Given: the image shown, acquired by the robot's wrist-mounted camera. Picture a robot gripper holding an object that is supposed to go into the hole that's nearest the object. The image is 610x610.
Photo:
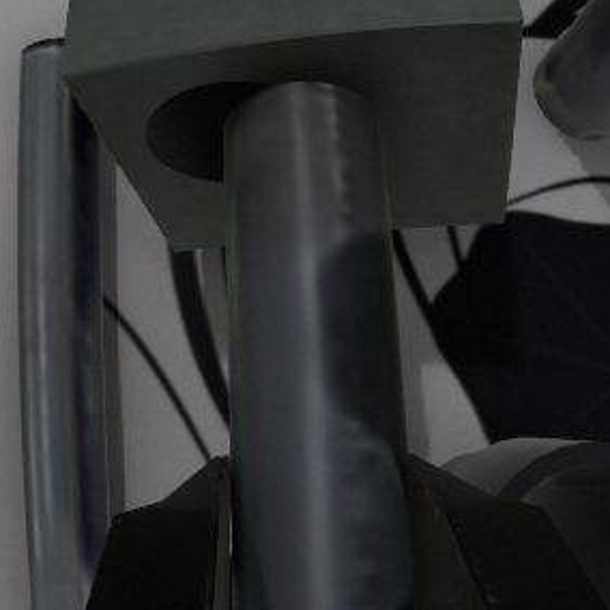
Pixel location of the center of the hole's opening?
(234, 135)
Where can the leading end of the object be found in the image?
(302, 129)
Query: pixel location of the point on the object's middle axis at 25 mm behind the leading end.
(309, 253)
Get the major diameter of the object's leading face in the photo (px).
157 px
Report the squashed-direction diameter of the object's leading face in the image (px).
92 px
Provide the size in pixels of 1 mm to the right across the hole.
5.8
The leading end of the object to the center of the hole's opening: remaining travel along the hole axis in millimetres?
2.6 mm
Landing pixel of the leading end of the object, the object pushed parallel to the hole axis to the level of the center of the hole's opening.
(301, 117)
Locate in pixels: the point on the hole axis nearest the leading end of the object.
(234, 147)
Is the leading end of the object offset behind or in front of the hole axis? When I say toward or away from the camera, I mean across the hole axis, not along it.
In front
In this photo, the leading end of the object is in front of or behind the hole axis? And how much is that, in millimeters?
In front, 4.8 mm
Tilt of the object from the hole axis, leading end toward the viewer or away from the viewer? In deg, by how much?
Away, 1°
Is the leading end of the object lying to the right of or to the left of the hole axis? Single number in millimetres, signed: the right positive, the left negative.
11.6
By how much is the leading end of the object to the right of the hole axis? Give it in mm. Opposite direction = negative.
11.6
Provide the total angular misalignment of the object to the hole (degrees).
1°
